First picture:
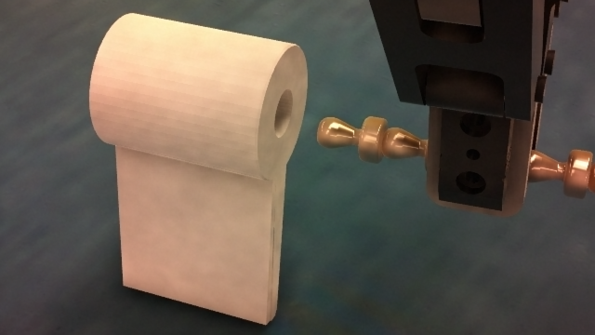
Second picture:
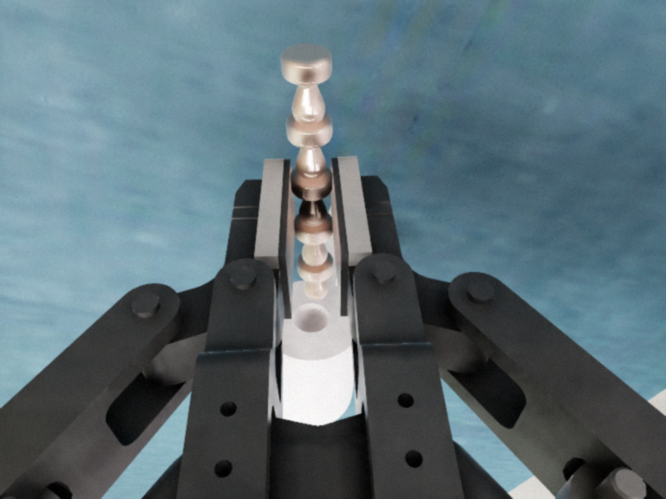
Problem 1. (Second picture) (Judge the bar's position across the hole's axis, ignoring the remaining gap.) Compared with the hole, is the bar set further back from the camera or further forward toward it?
Further back
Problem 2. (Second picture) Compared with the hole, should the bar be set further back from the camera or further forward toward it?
Further forward
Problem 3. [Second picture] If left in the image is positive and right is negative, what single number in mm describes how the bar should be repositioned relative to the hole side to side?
+1.4 mm
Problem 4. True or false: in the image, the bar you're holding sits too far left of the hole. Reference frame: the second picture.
False
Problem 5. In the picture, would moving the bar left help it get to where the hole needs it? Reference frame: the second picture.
Yes
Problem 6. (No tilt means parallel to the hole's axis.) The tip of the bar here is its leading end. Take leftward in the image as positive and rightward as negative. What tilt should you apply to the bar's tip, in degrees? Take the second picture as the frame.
3°
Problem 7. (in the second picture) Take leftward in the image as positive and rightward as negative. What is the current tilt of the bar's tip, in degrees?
-3°
